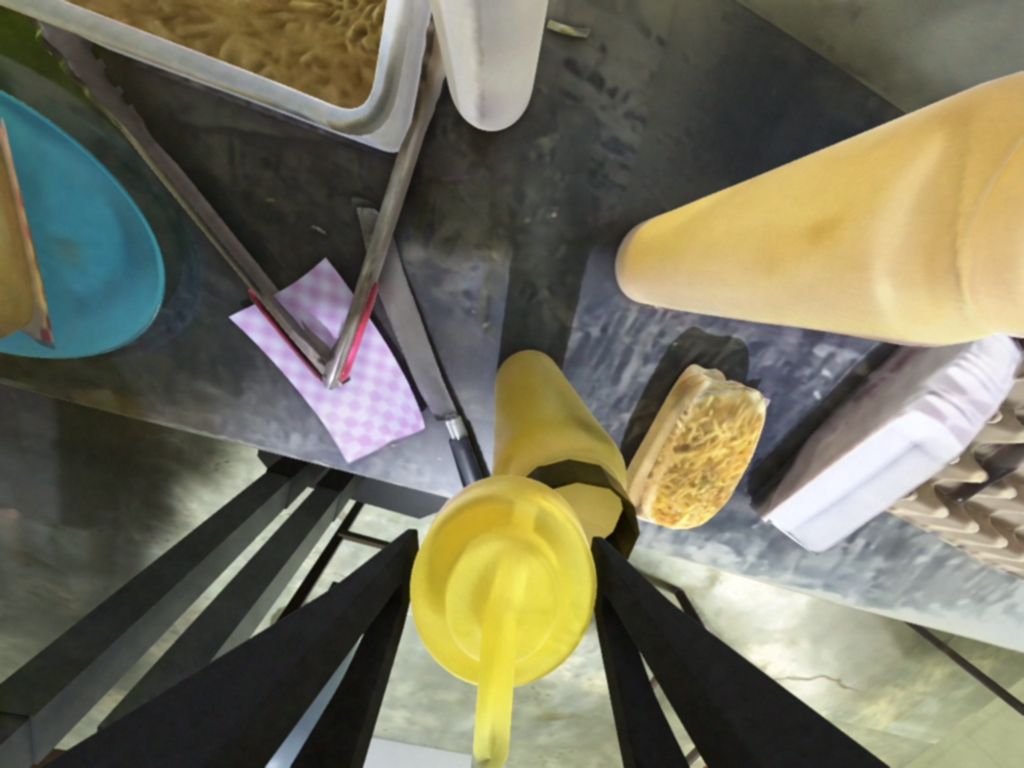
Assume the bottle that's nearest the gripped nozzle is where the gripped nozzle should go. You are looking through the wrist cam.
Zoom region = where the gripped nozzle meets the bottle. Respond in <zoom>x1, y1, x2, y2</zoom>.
<zoom>260, 288, 740, 768</zoom>
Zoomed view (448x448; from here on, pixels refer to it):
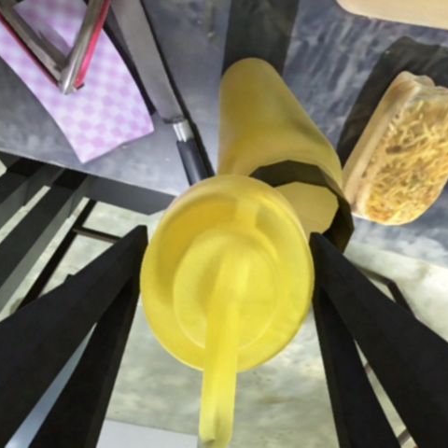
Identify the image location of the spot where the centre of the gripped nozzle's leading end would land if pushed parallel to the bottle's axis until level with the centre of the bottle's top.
(228, 225)
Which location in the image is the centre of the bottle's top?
(293, 232)
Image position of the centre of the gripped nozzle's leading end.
(228, 252)
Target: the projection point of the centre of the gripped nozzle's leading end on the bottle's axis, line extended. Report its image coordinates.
(301, 259)
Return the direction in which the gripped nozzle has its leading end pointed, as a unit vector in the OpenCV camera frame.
[0.02, 0.00, 1.00]
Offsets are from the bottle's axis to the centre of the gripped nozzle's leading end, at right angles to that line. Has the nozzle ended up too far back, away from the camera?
No
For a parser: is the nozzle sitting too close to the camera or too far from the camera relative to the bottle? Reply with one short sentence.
It is too close to the camera.
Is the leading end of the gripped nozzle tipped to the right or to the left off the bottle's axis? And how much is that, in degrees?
0°
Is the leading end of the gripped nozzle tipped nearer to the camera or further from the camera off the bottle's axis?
Further
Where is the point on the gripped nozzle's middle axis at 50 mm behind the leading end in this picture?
(217, 413)
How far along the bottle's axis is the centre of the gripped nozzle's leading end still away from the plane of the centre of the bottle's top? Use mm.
12.9 mm
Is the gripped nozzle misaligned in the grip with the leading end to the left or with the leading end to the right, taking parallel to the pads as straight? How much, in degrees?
Right, 1°
